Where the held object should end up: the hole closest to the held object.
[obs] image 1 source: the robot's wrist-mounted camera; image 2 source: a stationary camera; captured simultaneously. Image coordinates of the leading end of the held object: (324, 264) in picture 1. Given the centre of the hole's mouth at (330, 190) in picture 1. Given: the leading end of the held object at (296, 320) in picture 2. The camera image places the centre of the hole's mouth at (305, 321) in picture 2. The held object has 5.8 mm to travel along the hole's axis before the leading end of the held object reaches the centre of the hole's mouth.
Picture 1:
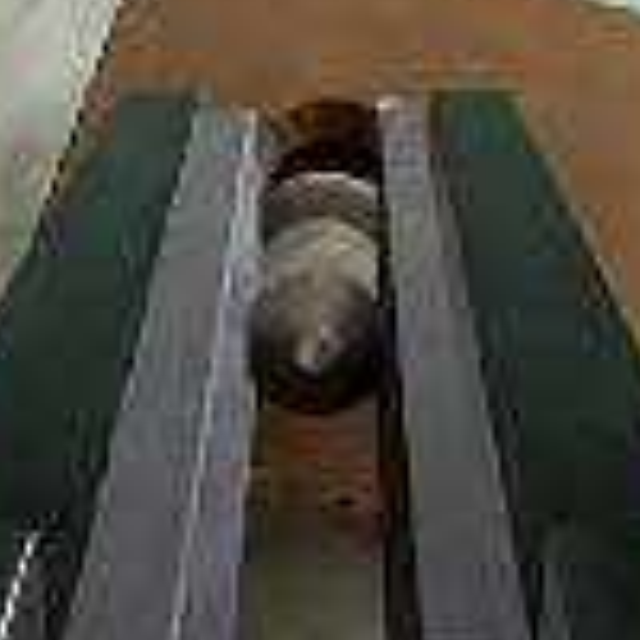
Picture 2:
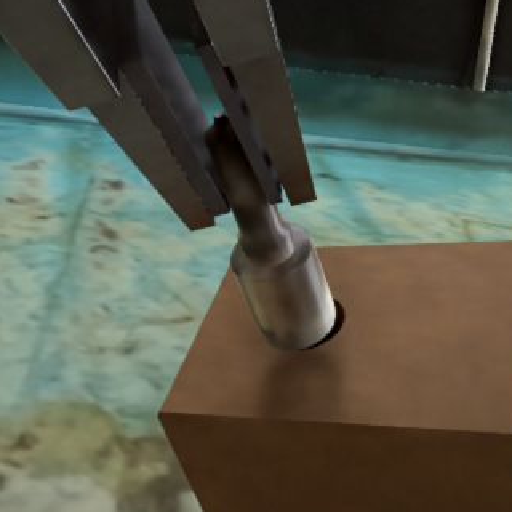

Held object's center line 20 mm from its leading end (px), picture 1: (321, 292)
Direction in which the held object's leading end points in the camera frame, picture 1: [0.01, -0.08, 1.00]
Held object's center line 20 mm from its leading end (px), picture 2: (265, 237)
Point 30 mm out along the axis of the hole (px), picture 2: (258, 187)
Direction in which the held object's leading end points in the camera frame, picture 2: [0.33, 0.77, 0.55]
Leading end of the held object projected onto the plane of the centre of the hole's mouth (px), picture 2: (305, 344)
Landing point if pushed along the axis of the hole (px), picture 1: (325, 266)

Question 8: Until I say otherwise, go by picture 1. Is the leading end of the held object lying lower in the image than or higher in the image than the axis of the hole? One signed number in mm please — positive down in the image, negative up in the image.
6

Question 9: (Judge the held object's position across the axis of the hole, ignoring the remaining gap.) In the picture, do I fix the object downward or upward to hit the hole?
Fix it upward in the picture.

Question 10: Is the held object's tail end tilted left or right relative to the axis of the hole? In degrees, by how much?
0°

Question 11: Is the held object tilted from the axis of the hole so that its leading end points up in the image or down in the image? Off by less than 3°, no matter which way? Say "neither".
Up

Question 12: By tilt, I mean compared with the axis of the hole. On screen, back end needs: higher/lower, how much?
Higher, 7°
